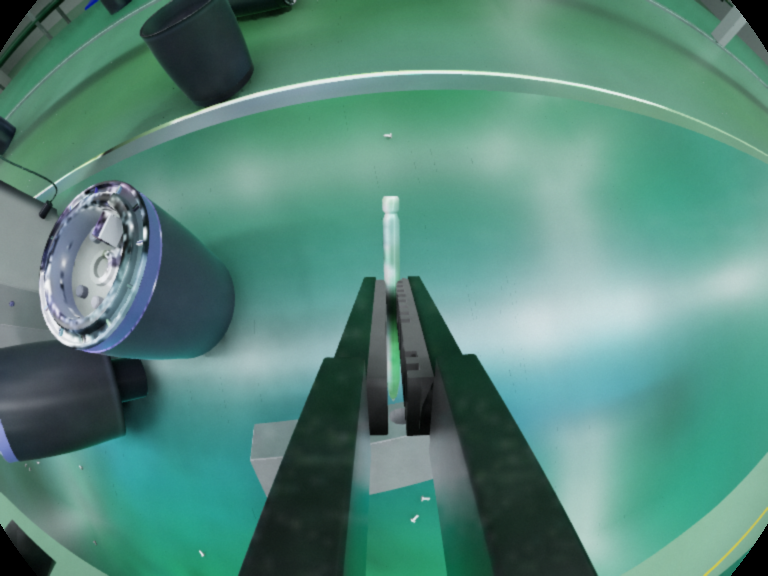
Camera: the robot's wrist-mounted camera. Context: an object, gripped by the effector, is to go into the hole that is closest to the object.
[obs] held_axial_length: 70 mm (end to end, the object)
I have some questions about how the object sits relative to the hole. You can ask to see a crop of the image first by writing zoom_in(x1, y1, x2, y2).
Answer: zoom_in(340, 320, 470, 450)
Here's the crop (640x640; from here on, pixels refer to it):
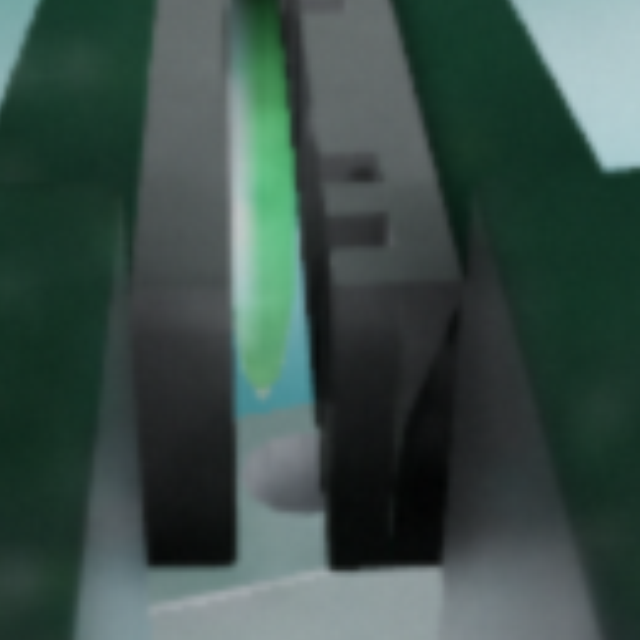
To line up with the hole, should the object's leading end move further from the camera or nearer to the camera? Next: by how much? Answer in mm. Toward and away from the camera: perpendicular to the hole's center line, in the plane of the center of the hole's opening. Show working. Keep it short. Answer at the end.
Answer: Leading end at (262, 401), hole at (305, 472)
Gap along the axis ≈ 5.7 mm
Pushed straight in, it lands at (264, 459)
Its miss has a component of 13.8 px further from the camera
Scale that way ≈ 8.46 px/mm
Offset = 13.8 / 8.46 = 1.6 mm
Answer: Nearer, 1.6 mm
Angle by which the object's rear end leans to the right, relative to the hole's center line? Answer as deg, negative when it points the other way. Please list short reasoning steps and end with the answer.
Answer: Leading end at (262, 401)
20 mm back along its center line: (260, 165)
If it were straight, that would be at (254, 165)
The difference has a component of 5.7 px to the right
At about 14.99 px/mm, that's 5.7 / 14.99 = 0.4 mm
Its rear end leans asin(0.4 / 20) = 1° that way, so its leading end points to the left
Answer: 1
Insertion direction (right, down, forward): [0.04, 0.96, 0.29]
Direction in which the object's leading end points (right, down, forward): [0.02, 0.96, 0.29]
